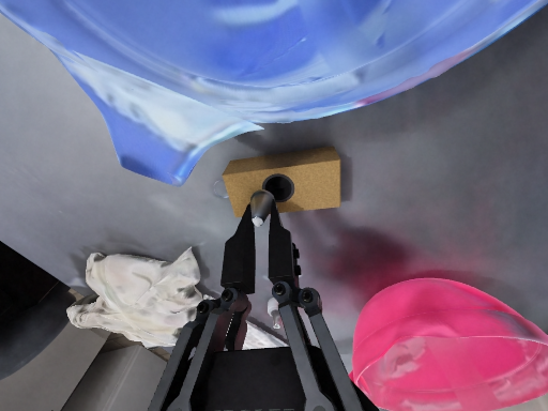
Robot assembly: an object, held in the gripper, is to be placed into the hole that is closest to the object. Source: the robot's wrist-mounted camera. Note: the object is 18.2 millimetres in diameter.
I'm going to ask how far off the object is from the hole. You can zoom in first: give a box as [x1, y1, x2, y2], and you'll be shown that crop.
[220, 150, 330, 260]
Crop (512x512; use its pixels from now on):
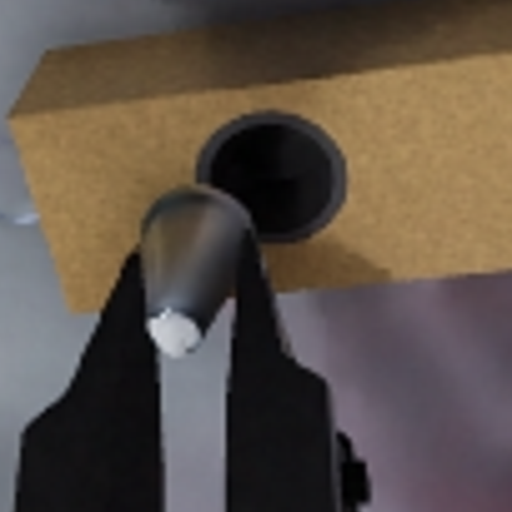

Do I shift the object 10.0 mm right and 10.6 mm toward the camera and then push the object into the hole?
No. Tilt the object's tail end 4.9° away from the camera, pivoting on its leading end. Then make that move, and push it straight in.
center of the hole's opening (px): [271, 180]
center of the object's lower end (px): [198, 237]
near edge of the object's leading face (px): [205, 185]
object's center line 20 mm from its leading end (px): [182, 300]
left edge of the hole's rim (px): [208, 172]
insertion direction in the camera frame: [0.06, -0.54, 0.84]
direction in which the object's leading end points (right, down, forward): [0.07, -0.47, 0.88]
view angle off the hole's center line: 28.8°
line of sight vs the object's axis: 27.7°
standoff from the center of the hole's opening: 2.4 mm
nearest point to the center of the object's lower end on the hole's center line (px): [270, 188]
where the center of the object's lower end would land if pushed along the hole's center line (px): [200, 229]
